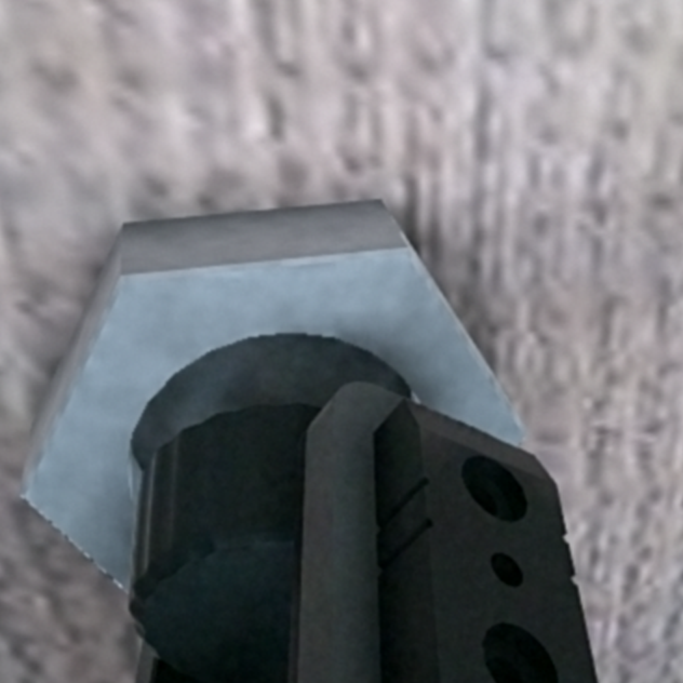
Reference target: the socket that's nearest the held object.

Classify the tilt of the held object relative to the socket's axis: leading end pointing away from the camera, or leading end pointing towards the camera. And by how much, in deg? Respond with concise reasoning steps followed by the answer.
If it were straight, the held object would be seen about 39° from end-on
It's seen about 52° from end-on
Its tail end leans 52 - 39 = 13° away from the camera, so its leading end points towards the camera
So: towards, 13°

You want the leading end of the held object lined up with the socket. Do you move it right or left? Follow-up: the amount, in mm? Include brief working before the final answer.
Leading end at (283, 502), socket at (281, 466)
Gap along the axis ≈ 6.3 mm
Pushed straight in, it lands at (277, 467)
Its miss has a component of 4.4 px left
Scale that way ≈ 8.77 px/mm
Offset = 4.4 / 8.77 = 0.5 mm
So: right, 0.5 mm

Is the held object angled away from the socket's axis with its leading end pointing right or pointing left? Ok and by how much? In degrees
right, 8°
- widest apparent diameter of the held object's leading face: 292 px
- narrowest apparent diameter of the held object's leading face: 180 px
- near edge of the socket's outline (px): (256, 335)
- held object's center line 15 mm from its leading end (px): (286, 623)
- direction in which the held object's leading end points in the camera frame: [-0.04, -0.70, 0.71]
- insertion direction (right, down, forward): [-0.15, -0.51, 0.85]
